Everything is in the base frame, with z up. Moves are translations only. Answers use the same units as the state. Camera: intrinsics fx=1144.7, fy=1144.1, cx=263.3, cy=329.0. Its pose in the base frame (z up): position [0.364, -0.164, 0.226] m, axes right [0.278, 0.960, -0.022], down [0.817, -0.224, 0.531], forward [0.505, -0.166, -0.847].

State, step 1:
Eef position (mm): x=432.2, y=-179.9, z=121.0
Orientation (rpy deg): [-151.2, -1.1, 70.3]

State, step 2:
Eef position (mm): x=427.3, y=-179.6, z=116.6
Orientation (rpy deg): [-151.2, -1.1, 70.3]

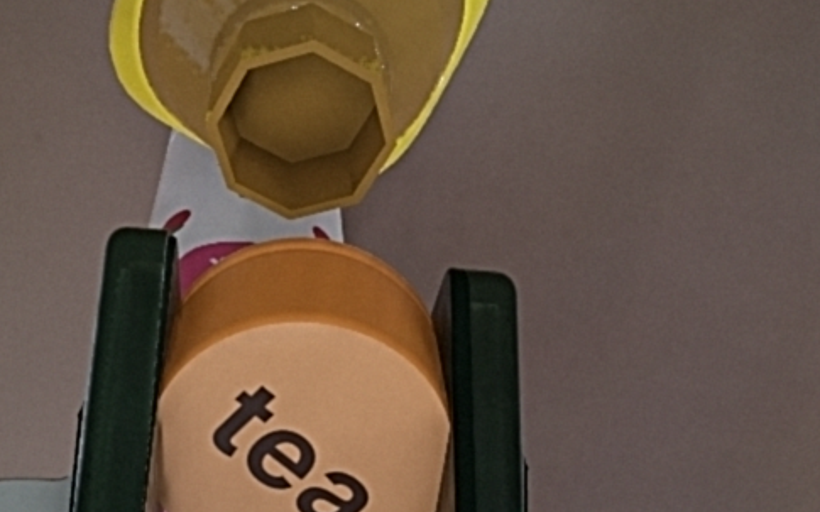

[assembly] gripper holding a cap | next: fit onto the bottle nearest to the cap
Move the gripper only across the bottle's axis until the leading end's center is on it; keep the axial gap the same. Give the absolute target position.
x=414.8, y=-176.0, z=116.6
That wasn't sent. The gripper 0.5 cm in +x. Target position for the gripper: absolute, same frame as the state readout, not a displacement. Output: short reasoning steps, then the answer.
Now at x=427.3, y=-179.6, z=116.6
Move by x=5.0, y=0.0, z=0.0
x: 427.3 + 5.0 = 432.3
y: -179.6 + 0.0 = -179.6
z: 116.6 + 0.0 = 116.6
Final answer: x=432.3, y=-179.6, z=116.6
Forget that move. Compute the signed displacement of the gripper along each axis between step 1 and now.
x=-4.9, y=0.3, z=-4.4
